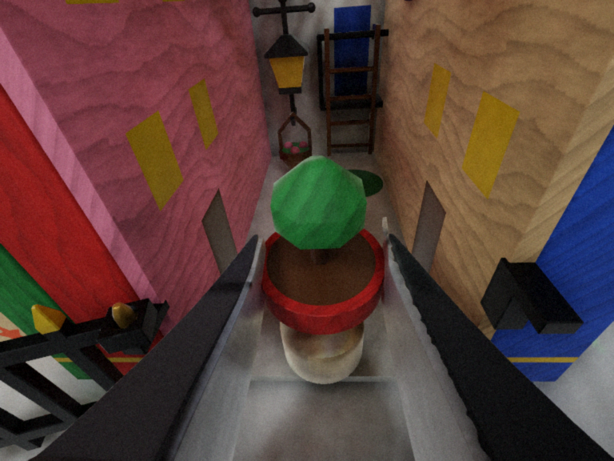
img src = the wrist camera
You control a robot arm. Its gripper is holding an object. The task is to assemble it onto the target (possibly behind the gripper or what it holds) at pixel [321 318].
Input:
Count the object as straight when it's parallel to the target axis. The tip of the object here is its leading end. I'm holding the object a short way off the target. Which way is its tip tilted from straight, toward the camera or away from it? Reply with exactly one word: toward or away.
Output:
away

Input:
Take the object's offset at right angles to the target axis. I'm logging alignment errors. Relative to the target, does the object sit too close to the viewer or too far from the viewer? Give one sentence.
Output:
It sits too far from the viewer.

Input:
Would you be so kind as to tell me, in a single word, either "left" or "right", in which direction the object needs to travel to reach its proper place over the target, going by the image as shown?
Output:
left

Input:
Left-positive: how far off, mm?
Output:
-0.6 mm
